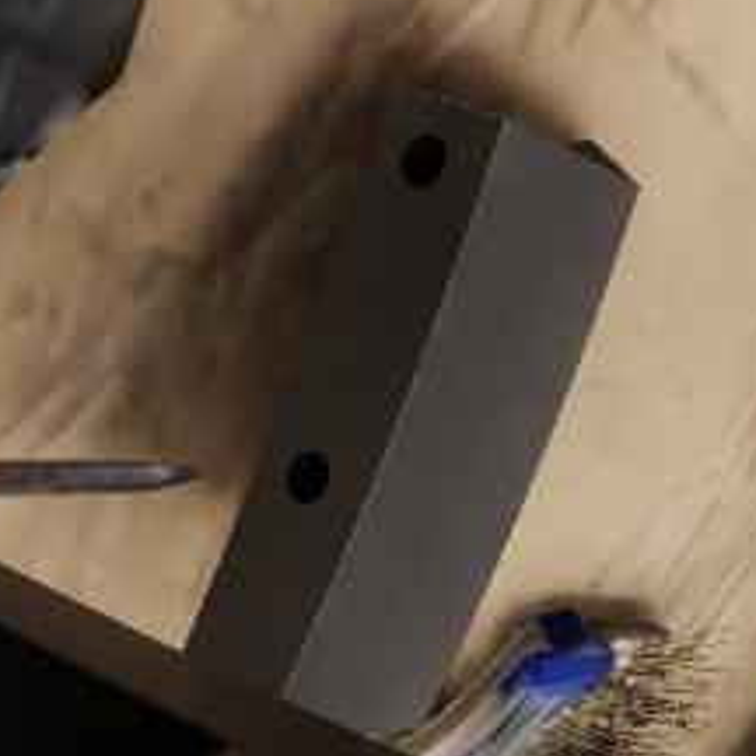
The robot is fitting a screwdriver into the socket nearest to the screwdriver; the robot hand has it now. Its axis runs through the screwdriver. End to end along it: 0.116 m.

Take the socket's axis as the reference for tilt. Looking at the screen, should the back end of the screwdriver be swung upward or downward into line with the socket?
upward

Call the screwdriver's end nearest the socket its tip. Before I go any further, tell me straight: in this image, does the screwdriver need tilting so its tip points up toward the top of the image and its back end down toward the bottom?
No

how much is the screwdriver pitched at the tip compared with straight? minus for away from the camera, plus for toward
-2°

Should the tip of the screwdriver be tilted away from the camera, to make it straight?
No

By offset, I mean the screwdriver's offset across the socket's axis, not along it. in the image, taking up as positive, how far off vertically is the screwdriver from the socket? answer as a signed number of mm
-0.8 mm

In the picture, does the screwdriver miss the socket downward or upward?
It misses downward in the picture.

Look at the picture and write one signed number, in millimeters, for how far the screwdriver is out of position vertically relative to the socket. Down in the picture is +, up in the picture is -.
+0.8 mm

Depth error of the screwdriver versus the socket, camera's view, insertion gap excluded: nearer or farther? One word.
farther

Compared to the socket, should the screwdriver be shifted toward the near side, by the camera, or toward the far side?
Toward the near side, 7.3 mm.

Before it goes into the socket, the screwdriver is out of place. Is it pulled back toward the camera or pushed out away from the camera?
Pushed out
